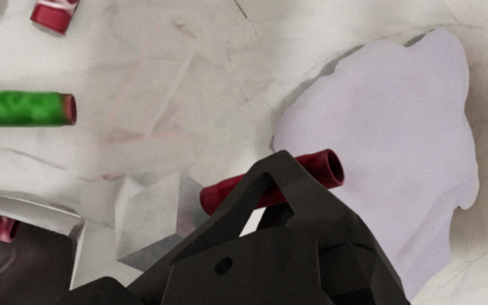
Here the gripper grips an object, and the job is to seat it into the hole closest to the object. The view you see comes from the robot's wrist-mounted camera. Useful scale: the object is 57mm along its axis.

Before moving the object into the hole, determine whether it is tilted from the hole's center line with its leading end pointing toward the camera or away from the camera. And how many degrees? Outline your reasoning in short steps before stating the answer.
If it were straight, the object would be seen about 57° from end-on
It's seen about 51° from end-on
Its tail end leans 57 - 51 = 6° toward the camera, so its leading end points away from the camera
Final answer: 6 degrees away
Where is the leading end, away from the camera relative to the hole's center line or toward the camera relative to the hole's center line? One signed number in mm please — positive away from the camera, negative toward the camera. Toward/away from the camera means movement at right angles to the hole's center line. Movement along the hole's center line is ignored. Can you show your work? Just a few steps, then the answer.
Leading end at [210, 202], hole at [205, 222]
Gap along the axis ≈ 5.4 mm
Pushed straight in, it lands at [201, 207]
Its miss has a component of 2.9 px away from the camera
Scale that way ≈ 1.35 px/mm
Offset = 2.9 / 1.35 = 2.1 mm
Final answer: +2.1
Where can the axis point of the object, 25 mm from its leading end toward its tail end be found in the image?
[259, 188]
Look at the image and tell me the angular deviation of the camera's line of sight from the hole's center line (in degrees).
55
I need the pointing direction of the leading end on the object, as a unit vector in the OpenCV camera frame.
[-0.80, 0.28, 0.53]
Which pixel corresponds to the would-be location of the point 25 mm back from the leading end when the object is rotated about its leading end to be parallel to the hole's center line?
[259, 179]
